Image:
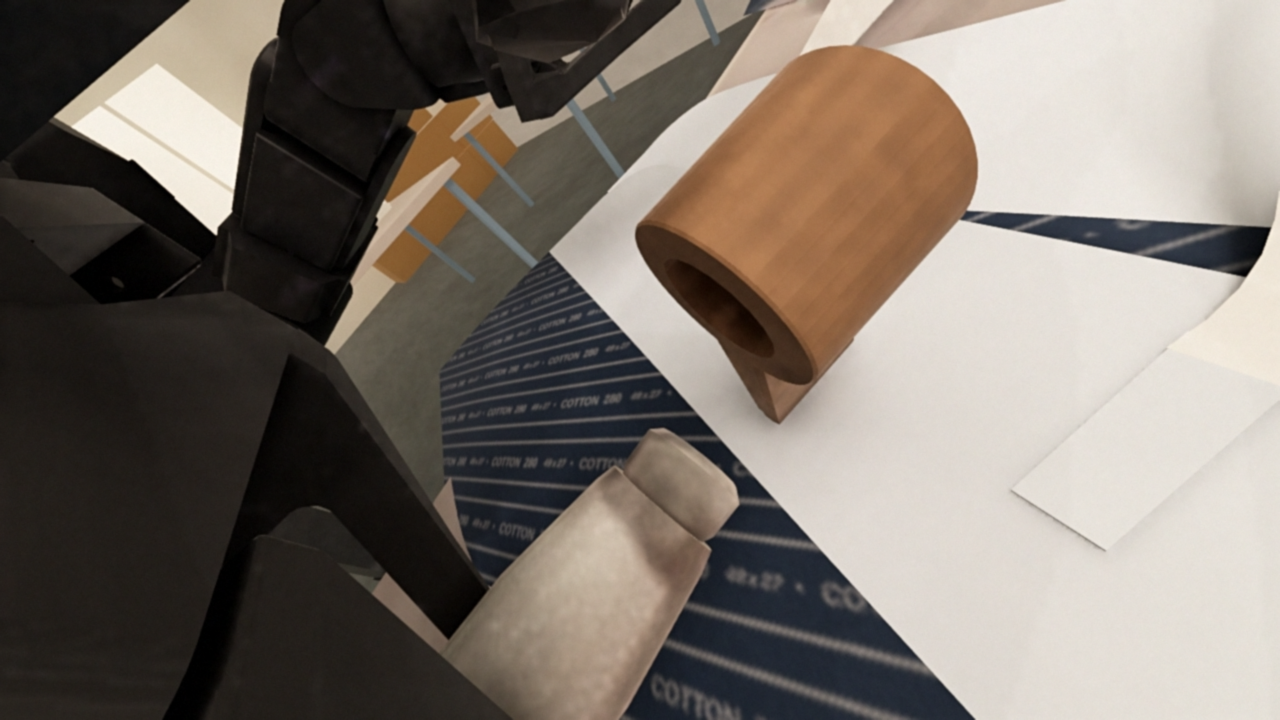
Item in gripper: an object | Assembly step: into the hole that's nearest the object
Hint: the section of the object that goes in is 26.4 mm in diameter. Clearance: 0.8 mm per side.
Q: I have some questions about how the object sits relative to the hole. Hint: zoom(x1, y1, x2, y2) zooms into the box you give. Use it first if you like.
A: zoom(510, 60, 1170, 720)
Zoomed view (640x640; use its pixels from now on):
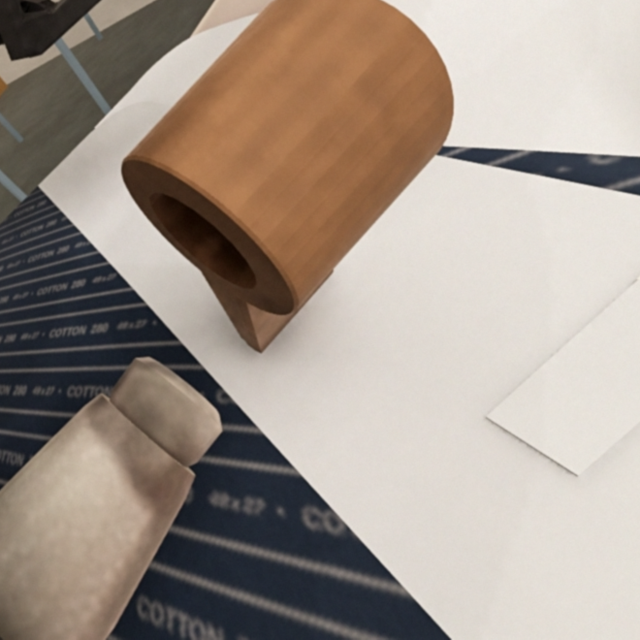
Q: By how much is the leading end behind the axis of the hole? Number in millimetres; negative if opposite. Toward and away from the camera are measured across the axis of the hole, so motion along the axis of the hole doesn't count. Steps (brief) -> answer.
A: Leading end at (182, 385), hole at (200, 242)
Gap along the axis ≈ 24.1 mm
Pushed straight in, it lands at (258, 300)
Its miss has a component of 7.1 px away from the viewer
Scale that way ≈ 1.19 px/mm
Offset = 7.1 / 1.19 = 6.0 mm
=> 6.0
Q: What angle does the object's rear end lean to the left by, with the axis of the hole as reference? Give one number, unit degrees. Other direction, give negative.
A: -4
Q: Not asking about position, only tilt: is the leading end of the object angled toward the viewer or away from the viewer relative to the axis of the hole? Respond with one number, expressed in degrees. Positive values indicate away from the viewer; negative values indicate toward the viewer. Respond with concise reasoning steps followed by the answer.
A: If it were straight, the object would be seen about 93° from end-on
It's seen about 84° from end-on
Its rear end leans 93 - 84 = 9° toward the viewer, so its leading end points away from the viewer
=> 9
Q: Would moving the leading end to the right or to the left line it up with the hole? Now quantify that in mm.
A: left, 16.8 mm
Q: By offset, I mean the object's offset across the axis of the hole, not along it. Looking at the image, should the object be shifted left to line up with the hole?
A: Yes
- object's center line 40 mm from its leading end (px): (53, 553)
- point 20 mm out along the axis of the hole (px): (134, 315)
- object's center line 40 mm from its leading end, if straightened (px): (52, 529)
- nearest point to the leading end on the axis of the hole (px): (120, 330)
